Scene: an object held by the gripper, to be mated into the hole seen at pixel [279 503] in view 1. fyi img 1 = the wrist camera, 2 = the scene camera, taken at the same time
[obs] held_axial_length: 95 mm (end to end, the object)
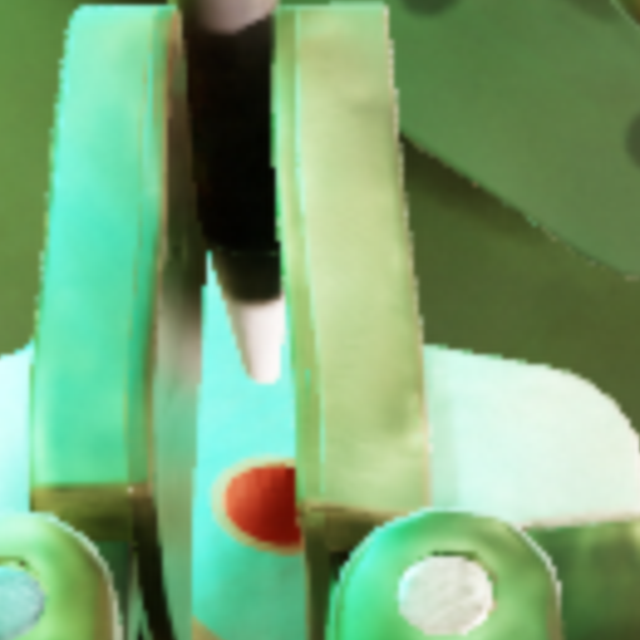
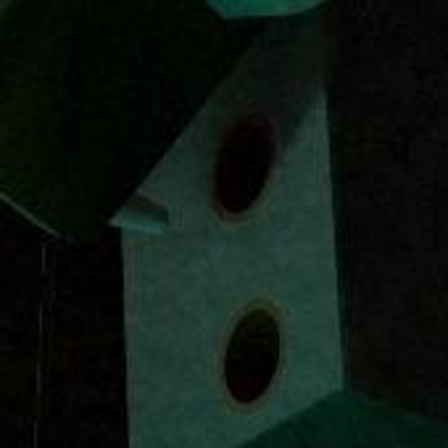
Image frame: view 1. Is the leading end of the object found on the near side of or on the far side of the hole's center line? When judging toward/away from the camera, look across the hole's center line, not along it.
far side

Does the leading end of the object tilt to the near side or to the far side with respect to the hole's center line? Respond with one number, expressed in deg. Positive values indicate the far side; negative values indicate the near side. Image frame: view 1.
-1
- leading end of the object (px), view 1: x=261, y=374
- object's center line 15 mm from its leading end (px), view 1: x=244, y=206
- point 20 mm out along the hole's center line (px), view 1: x=254, y=285
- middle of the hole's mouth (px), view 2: x=242, y=167
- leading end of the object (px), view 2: x=163, y=219
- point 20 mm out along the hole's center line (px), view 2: x=68, y=96
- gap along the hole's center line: 6 mm
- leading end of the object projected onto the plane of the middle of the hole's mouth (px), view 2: x=215, y=240
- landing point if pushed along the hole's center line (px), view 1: x=268, y=437
